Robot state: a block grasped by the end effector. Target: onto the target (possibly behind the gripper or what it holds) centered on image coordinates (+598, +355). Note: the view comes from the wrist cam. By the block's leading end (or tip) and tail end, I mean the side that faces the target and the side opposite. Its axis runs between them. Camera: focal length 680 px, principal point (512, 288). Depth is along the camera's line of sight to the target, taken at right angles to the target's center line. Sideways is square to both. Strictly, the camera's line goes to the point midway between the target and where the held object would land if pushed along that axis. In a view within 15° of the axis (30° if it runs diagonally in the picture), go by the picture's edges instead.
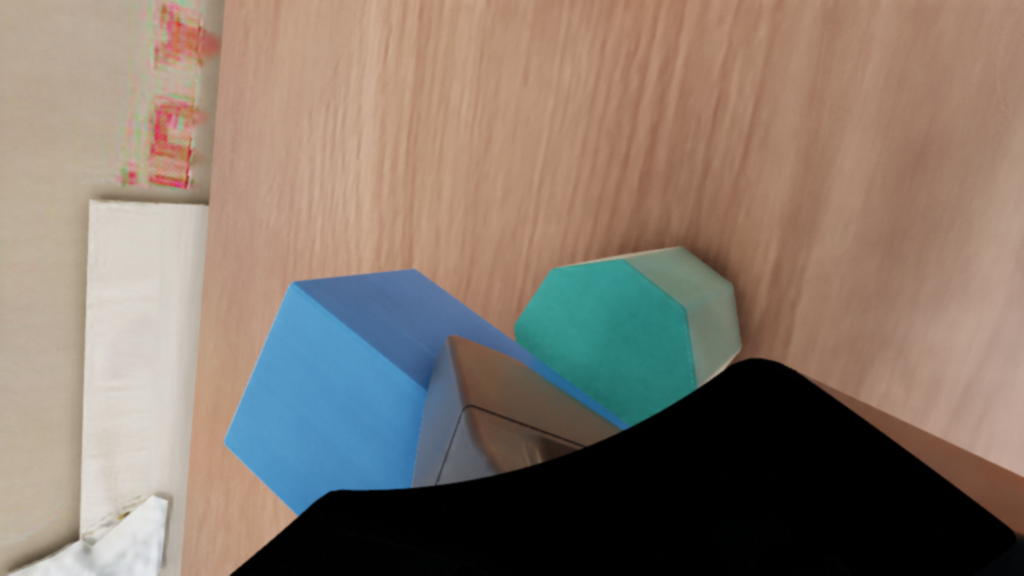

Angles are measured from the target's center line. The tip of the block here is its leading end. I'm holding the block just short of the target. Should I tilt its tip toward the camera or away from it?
Toward the camera.

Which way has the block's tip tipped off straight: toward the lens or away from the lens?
Away from the lens, by 3°.

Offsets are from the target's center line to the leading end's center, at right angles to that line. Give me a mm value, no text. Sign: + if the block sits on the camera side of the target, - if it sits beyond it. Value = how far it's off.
-9

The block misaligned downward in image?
Yes

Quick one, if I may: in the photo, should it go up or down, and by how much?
Up, 5 mm

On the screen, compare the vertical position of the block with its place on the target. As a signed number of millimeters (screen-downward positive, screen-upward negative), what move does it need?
-5 mm
